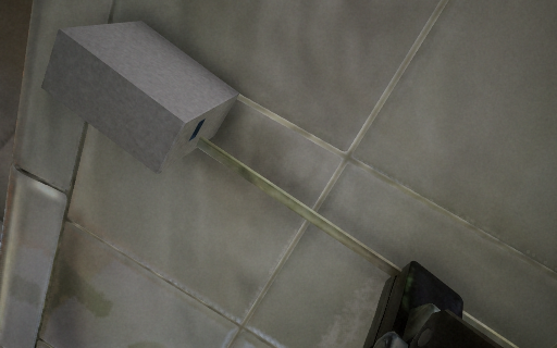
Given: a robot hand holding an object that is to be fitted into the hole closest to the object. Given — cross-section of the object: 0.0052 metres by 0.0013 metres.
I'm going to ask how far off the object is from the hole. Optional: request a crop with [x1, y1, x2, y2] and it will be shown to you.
[170, 80, 300, 210]
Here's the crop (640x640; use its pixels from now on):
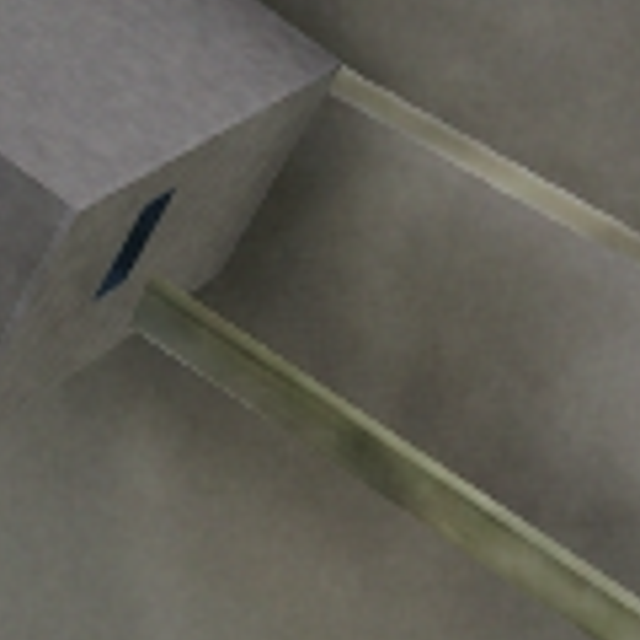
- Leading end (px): (141, 300)
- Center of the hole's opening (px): (134, 244)
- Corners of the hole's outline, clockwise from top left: (144, 206), (176, 187), (125, 280), (92, 300)
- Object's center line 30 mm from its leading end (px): (496, 538)
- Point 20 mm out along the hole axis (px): (358, 412)
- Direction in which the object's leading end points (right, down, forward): [-0.83, -0.56, -0.05]
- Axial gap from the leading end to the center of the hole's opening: 3.3 mm
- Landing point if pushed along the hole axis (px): (103, 271)
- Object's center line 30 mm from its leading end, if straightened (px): (484, 558)

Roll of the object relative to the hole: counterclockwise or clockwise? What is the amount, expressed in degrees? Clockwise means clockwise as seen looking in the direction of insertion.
Hard to tell from this view: probably between 13° counterclockwise and 47° counterclockwise. A closer look or another angle would help.

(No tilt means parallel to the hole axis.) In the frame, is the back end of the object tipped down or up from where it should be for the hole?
up

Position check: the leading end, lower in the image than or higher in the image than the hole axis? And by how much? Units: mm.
Lower, 2.9 mm

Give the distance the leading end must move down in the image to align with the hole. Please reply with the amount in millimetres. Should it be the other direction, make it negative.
-2.9
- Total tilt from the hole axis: 5°
